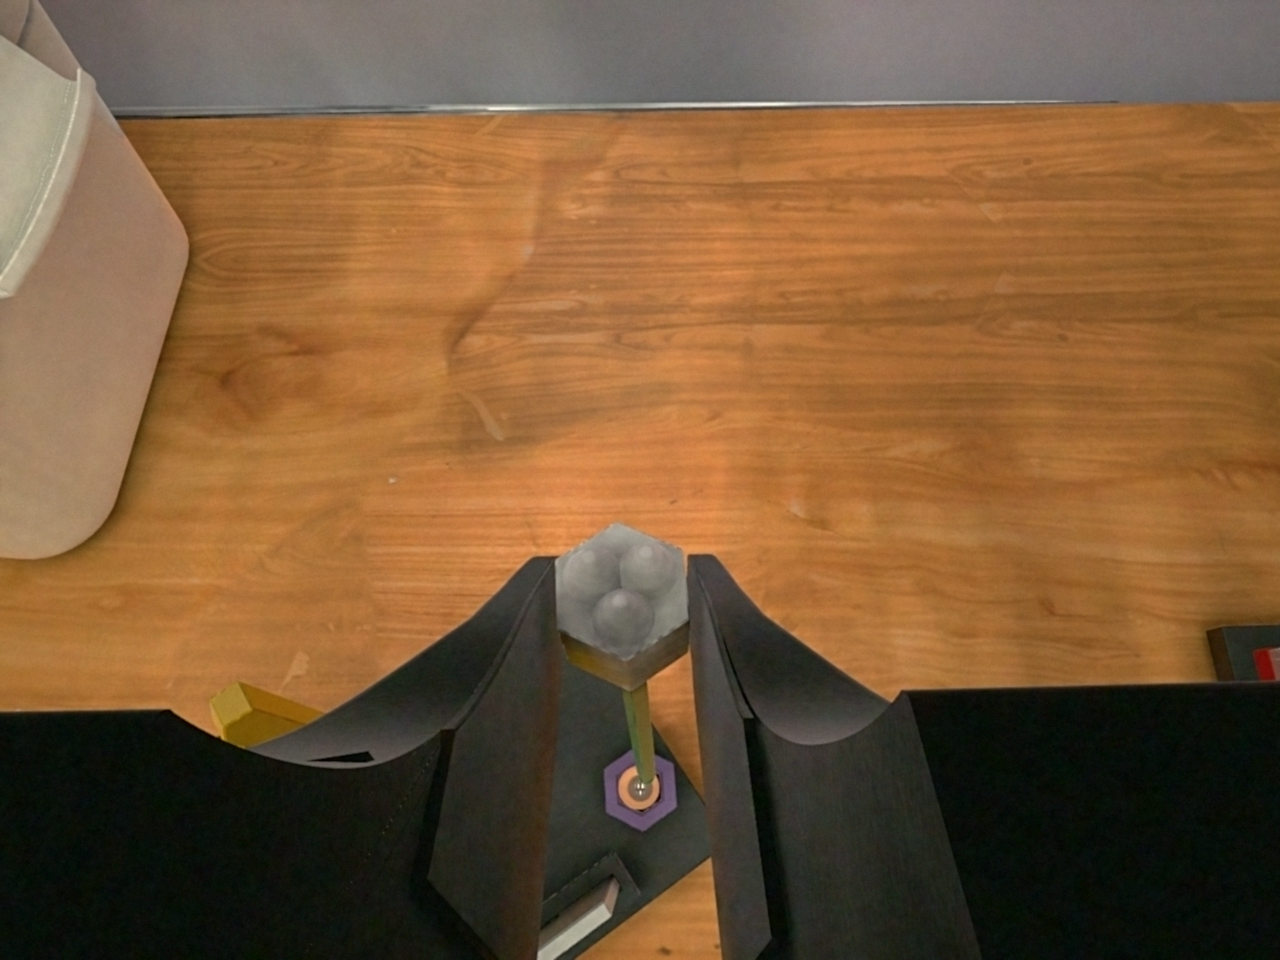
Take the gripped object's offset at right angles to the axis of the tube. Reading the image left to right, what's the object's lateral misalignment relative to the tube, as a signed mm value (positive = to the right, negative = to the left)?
+2.5 mm

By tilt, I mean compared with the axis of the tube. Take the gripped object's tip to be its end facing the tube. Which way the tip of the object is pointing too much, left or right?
It points too much to the right.

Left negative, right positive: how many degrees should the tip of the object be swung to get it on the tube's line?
-2°

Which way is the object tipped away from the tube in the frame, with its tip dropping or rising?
dropping

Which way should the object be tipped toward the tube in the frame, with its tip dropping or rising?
rising

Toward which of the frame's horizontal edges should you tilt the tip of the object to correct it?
Toward the top edge

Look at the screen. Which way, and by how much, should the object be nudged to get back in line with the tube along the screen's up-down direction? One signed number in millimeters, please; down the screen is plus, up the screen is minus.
+2.6 mm

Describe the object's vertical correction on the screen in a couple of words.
Move it down
